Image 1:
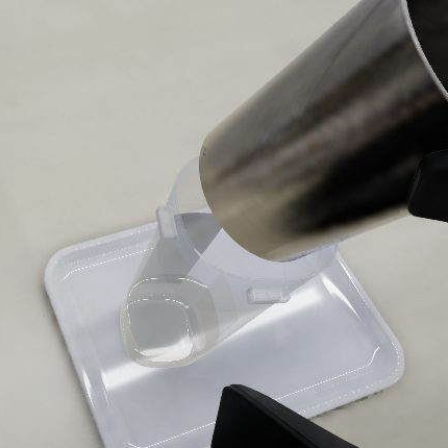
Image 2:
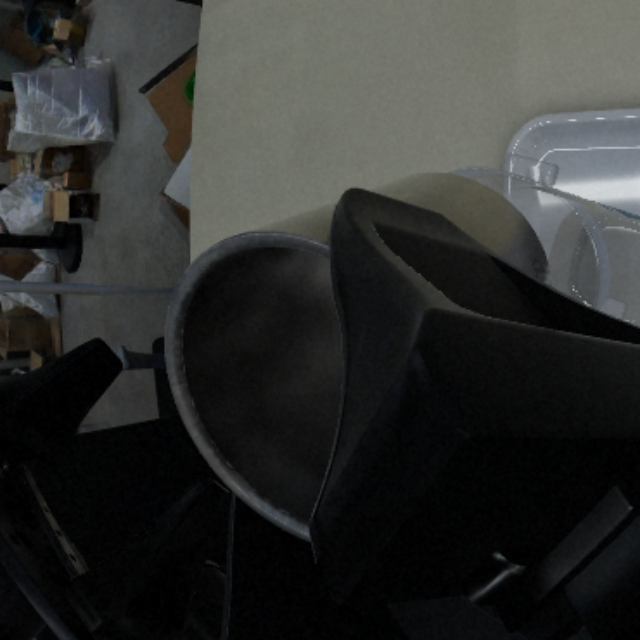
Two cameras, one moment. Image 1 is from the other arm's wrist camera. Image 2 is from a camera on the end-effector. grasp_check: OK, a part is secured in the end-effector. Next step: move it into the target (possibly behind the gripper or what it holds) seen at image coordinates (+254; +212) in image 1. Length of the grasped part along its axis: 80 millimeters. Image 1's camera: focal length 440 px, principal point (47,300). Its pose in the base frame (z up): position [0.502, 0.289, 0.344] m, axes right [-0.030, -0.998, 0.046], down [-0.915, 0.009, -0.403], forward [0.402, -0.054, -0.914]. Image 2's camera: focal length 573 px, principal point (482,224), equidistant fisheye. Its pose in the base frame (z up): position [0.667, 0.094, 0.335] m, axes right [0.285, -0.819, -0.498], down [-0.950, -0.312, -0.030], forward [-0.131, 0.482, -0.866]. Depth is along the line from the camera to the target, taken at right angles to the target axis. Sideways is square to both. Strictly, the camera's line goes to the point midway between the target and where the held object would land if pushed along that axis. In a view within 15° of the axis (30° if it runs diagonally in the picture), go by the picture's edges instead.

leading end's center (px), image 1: (263,187)
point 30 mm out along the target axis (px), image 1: (288,170)
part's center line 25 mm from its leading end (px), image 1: (313,157)
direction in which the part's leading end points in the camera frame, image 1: [-0.35, 0.24, 0.90]
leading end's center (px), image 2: (439,285)
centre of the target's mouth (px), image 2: (482,287)
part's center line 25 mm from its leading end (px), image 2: (407,314)
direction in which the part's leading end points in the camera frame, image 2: [0.27, -0.21, 0.94]
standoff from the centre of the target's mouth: 19 mm
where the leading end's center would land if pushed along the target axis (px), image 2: (470,282)
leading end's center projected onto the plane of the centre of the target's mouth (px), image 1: (244,212)

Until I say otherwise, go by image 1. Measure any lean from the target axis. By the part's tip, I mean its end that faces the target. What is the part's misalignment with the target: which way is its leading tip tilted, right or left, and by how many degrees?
Left, 19 degrees

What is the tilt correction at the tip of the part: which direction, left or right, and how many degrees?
Right, 19°

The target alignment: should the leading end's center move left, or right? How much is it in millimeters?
4 mm right

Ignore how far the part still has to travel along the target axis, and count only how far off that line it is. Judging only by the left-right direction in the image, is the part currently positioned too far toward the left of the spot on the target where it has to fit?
Yes

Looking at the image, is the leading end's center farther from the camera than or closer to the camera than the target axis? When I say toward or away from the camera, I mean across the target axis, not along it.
closer

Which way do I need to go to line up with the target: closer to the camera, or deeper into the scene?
Deeper into the scene.

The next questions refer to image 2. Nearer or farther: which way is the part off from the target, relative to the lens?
Farther

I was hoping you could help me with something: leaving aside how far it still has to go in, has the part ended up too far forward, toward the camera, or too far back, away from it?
back

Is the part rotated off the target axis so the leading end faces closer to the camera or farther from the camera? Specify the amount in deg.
12 deg farther

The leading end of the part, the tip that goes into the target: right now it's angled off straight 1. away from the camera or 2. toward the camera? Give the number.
1
